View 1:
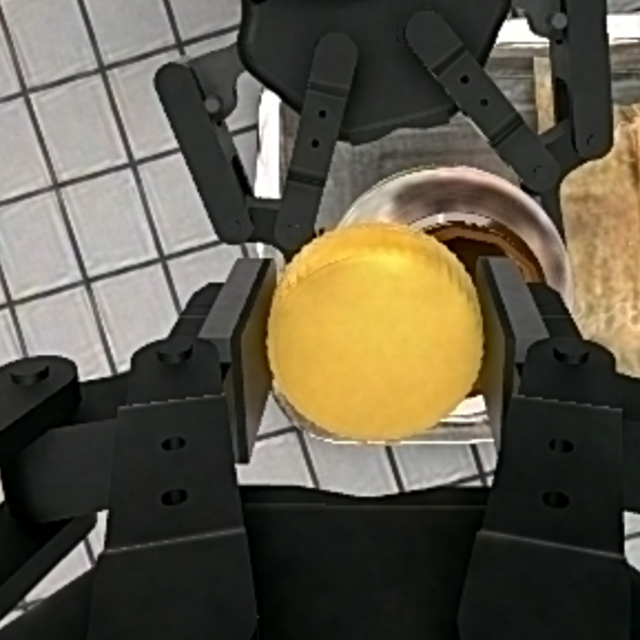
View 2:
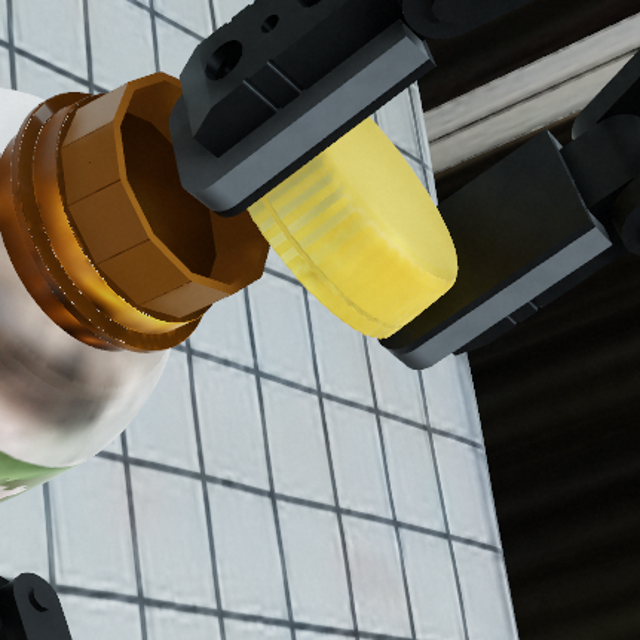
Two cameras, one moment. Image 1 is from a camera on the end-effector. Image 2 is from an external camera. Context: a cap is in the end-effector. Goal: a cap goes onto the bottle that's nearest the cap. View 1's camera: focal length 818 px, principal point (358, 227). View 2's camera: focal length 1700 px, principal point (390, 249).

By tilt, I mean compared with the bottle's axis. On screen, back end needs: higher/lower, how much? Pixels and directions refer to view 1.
Higher, 18°
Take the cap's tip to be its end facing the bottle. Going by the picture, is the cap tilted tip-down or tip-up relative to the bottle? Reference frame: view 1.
tip-up
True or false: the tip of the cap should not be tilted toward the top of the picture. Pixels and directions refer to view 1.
True
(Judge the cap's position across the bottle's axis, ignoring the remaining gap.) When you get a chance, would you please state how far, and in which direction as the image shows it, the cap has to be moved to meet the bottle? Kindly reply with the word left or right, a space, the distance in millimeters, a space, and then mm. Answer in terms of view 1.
right 17.4 mm
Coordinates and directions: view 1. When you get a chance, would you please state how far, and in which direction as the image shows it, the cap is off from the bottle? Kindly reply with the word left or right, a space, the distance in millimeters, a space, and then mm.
left 17.4 mm
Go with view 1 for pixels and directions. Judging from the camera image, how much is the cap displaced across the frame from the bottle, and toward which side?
17.4 mm toward the left
